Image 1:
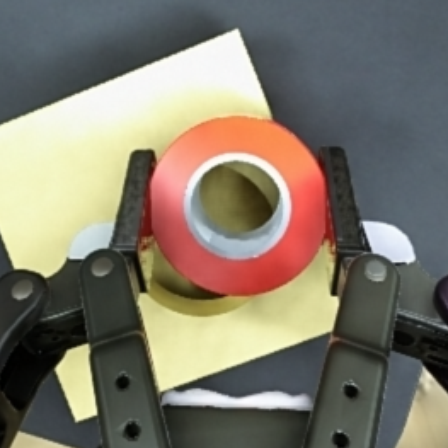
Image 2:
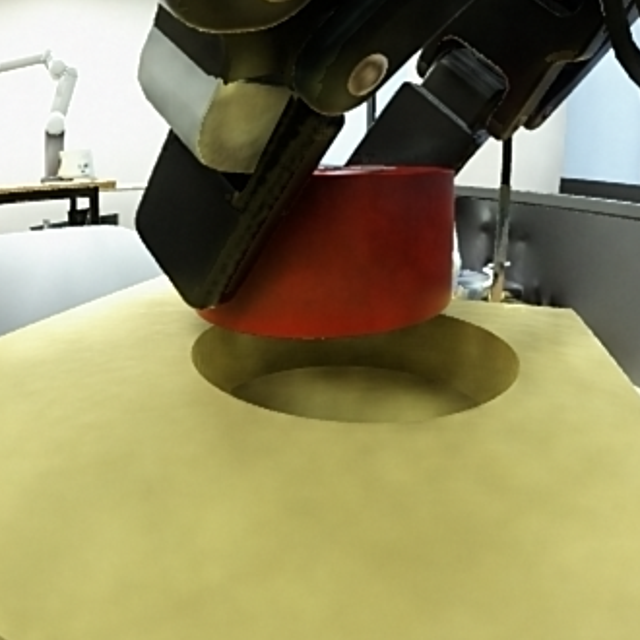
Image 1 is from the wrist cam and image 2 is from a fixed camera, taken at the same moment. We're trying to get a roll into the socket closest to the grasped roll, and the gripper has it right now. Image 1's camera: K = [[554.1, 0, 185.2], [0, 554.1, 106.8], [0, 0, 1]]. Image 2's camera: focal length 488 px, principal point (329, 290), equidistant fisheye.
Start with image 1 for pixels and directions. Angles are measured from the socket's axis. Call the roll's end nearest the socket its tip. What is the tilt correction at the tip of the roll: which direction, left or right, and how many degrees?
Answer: Left, 4°
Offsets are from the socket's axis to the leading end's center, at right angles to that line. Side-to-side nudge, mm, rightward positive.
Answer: -13 mm
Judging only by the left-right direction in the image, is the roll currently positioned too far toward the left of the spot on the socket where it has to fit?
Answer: No
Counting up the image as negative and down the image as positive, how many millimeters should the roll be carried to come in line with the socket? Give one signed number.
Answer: +17 mm
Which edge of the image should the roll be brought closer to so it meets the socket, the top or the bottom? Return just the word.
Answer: bottom
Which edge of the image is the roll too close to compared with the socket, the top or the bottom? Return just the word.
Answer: top
